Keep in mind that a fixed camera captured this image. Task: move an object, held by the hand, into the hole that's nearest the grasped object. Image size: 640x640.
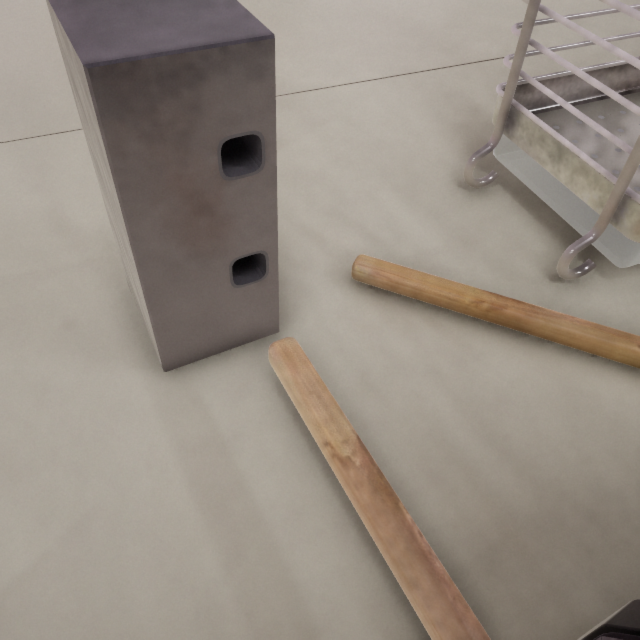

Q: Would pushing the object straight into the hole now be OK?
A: Not yet. Shift the object 3.5 mm to the right and 3.2 mm toward the viewer. Then guide it straight in.

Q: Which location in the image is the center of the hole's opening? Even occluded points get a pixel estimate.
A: (249, 269)

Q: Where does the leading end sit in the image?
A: (280, 346)

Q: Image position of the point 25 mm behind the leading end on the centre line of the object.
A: (331, 429)

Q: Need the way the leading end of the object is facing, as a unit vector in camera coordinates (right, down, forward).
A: [-0.47, -0.67, 0.57]

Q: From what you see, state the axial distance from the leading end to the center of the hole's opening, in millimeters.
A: 23.4

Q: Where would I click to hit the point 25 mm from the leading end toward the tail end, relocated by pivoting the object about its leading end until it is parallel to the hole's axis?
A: (329, 428)

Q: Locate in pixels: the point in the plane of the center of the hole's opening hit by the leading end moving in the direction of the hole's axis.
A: (242, 283)
